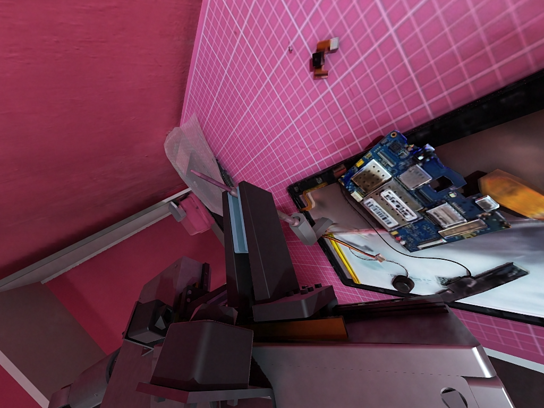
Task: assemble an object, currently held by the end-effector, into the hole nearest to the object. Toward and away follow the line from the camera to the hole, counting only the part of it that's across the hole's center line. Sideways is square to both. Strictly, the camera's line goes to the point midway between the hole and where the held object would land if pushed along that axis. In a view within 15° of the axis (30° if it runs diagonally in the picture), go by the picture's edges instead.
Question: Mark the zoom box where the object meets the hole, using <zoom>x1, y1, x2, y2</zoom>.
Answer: <zoom>240, 160, 340, 260</zoom>
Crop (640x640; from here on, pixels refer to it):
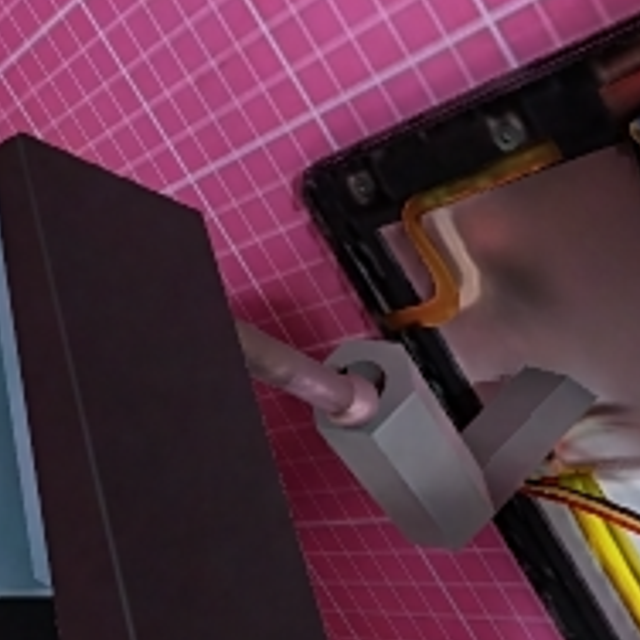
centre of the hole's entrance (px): (358, 384)
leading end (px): (357, 404)
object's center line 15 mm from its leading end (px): (305, 378)
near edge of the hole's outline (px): (372, 404)
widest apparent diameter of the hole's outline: 57 px
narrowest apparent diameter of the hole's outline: 46 px
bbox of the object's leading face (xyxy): [334, 379, 381, 430]
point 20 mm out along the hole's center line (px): (308, 314)
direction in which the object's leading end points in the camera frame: [0.57, 0.31, 0.76]
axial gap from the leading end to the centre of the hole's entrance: 2.8 mm
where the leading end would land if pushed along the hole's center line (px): (364, 413)
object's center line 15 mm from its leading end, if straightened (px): (319, 352)

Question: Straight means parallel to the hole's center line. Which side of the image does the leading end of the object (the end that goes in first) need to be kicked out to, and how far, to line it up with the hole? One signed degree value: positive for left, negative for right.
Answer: 14°

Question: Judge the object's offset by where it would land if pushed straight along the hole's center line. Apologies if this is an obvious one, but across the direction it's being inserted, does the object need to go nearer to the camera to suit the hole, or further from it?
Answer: further

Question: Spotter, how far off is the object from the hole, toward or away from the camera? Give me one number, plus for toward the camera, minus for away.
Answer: +4.8 mm

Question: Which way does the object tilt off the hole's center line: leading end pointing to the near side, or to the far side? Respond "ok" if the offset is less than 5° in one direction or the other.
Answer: far side

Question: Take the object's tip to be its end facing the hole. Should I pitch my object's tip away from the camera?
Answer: No.
